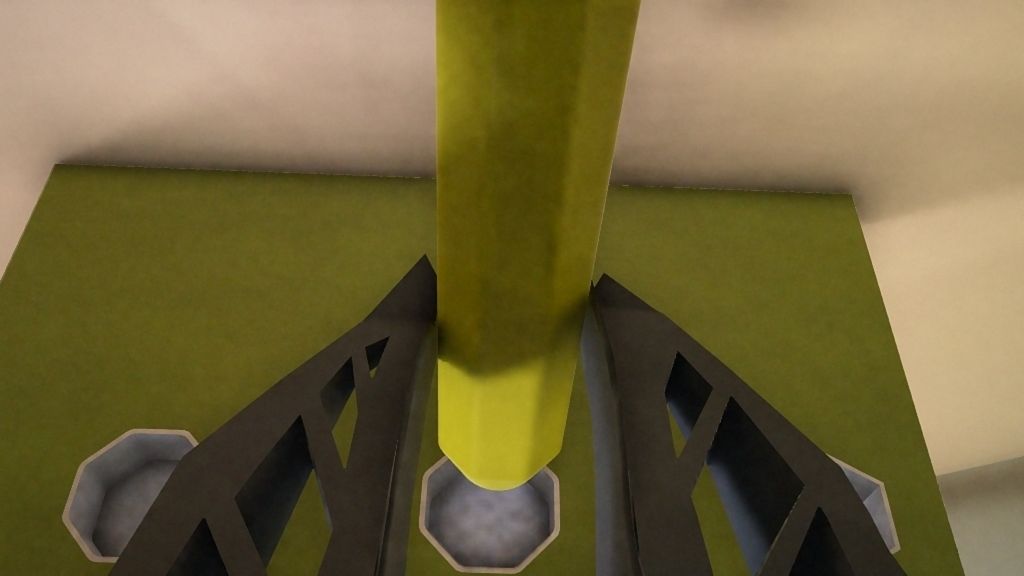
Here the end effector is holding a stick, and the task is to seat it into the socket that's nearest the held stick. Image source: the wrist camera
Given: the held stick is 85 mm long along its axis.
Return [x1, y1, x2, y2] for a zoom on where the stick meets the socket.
[270, 36, 810, 576]
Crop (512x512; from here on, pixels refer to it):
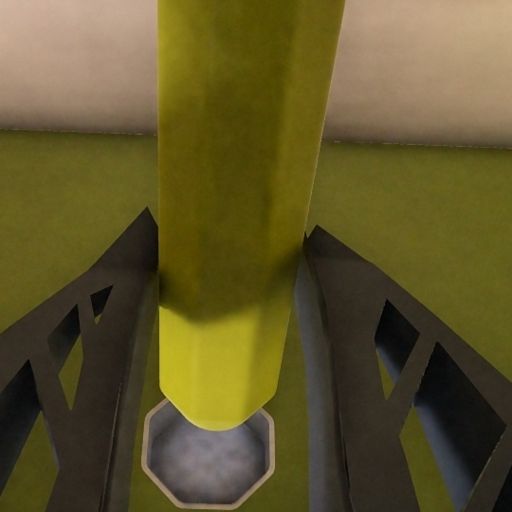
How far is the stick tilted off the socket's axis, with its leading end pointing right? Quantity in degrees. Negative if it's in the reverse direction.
-0.9
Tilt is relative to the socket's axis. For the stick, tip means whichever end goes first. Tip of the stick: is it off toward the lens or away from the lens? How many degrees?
Toward the lens, 7.9°
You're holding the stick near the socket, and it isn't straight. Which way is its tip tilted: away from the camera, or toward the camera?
toward
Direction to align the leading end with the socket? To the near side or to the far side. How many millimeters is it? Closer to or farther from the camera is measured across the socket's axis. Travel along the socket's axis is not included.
0.2 mm to the far side
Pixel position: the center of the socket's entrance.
(208, 442)
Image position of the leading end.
(216, 396)
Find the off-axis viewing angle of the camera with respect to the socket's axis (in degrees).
21.9
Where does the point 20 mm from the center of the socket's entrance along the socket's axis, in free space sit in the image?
(211, 393)
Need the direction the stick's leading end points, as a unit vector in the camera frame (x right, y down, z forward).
[-0.06, 0.69, 0.72]
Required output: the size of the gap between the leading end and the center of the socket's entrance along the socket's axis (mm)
19.5
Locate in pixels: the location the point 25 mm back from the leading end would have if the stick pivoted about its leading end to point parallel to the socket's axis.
(221, 315)
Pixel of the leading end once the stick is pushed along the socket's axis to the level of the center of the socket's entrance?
(213, 444)
